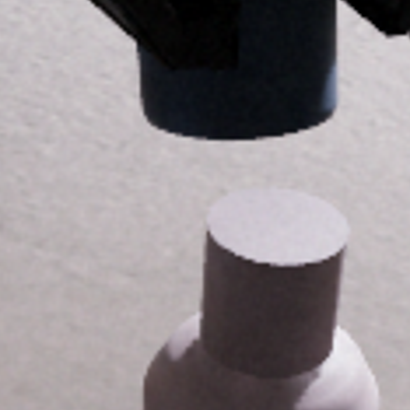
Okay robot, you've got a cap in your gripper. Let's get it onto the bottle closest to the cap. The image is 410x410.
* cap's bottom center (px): (240, 116)
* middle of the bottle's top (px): (278, 224)
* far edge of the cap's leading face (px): (246, 91)
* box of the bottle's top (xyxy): [207, 187, 349, 263]
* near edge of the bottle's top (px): (275, 264)
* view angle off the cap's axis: 75.0°
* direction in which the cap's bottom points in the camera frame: [0.03, 0.86, 0.50]

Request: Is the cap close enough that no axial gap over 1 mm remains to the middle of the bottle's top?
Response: no
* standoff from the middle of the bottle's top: 8 mm
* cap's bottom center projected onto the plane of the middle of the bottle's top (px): (234, 209)

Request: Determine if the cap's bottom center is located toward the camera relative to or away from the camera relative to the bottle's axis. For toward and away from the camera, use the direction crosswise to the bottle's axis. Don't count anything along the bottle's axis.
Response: away

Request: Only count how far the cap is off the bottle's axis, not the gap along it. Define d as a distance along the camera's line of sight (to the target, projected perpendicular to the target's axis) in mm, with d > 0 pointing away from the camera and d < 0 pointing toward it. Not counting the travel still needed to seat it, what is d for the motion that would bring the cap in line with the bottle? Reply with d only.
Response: -2

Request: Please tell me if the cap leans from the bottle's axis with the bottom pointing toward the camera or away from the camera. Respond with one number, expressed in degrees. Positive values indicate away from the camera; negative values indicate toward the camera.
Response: -12.6

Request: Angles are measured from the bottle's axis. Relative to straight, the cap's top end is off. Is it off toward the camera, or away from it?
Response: away

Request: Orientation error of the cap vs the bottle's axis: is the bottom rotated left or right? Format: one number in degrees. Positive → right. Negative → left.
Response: 6.8

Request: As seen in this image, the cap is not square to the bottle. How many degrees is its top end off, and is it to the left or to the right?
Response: 6.8 degrees, to the left
